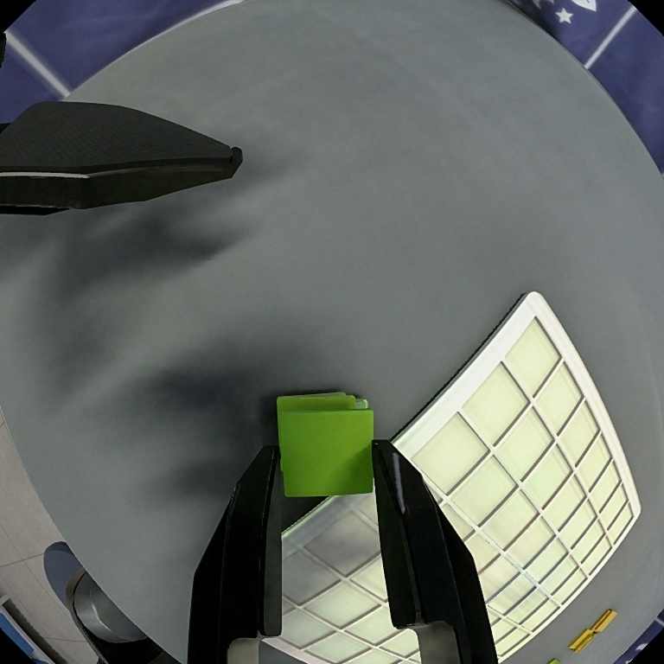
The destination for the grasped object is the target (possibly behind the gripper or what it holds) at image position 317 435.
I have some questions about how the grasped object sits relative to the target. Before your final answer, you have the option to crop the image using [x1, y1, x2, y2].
[240, 360, 400, 520]
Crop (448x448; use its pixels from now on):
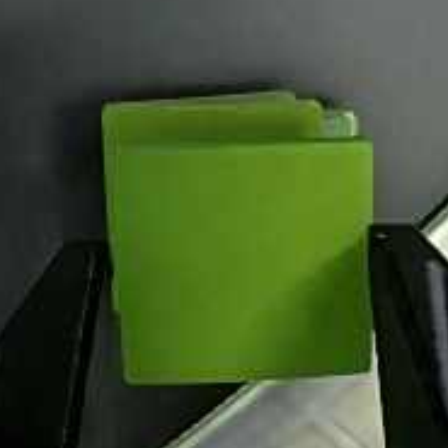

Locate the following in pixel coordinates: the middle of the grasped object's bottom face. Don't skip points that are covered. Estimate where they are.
(244, 260)

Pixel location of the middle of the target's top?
(215, 213)

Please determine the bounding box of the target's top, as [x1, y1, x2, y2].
[100, 101, 326, 315]

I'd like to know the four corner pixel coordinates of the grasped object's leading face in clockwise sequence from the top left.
(113, 142), (367, 134), (366, 361), (126, 372)

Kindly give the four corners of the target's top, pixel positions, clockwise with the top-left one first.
(100, 108), (322, 101), (326, 307), (112, 315)

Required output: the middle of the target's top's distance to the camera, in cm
10.7 cm

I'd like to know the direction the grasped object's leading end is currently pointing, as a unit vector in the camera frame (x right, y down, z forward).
[-0.07, 0.06, 1.00]

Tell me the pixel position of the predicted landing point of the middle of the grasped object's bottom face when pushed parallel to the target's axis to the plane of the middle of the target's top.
(237, 223)

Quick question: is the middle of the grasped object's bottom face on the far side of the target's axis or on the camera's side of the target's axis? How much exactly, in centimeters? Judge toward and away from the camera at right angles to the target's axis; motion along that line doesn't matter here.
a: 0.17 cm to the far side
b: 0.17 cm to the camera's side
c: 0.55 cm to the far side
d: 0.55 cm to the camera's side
a

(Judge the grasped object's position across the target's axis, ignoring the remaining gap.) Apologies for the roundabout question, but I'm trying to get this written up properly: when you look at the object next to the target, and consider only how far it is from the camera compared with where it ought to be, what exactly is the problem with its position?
It's too far from the camera

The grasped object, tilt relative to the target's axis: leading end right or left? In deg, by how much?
0°

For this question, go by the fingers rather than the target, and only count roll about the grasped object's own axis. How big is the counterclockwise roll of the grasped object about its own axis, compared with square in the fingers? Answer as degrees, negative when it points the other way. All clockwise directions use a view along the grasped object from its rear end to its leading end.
1

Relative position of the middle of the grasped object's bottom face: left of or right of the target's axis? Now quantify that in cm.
right, 0.25 cm

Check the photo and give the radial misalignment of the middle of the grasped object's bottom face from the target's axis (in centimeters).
0.31 cm
